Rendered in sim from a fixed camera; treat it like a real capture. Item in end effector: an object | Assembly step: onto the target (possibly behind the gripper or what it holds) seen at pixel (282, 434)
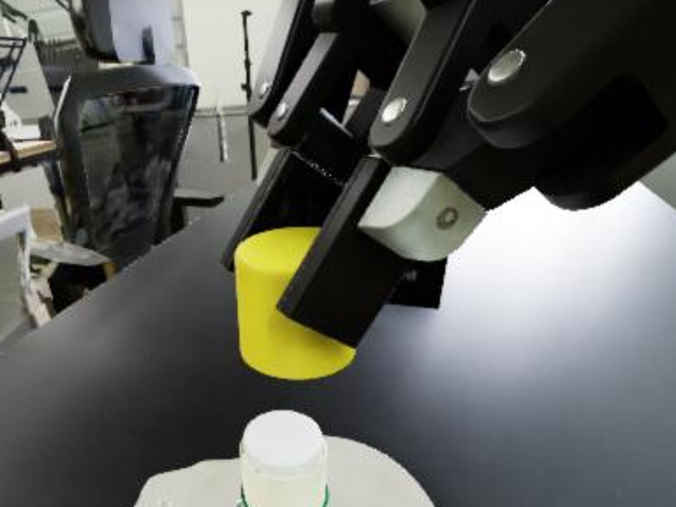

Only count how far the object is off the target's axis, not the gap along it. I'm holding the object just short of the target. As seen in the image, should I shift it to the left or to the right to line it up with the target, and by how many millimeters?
To the left, 4.5 mm

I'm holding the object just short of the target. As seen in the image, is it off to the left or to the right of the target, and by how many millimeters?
To the right, 4.5 mm

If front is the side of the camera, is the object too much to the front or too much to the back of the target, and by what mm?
Too much to the back, 2.0 mm.

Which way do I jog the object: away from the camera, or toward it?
toward
